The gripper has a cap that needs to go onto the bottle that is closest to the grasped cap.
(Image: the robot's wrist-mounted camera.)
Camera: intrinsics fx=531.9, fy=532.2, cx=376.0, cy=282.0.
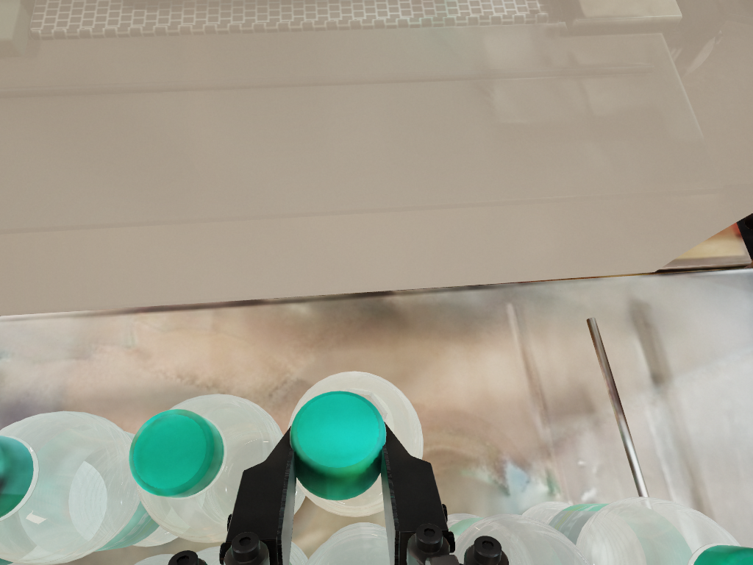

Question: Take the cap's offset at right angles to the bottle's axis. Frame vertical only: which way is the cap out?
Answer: Toward the bottom

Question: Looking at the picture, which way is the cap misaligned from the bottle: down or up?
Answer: Down

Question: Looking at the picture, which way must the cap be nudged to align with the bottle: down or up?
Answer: Up

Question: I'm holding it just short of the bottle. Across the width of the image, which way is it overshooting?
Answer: To the left.

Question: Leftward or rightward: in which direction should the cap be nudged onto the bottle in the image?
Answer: Rightward

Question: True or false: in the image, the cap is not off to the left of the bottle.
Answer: False

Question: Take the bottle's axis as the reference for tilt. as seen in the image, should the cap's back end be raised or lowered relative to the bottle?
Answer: it should be lowered.

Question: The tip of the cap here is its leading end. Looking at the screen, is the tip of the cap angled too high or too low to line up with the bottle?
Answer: Too low

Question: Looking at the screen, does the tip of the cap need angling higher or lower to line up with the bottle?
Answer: Higher
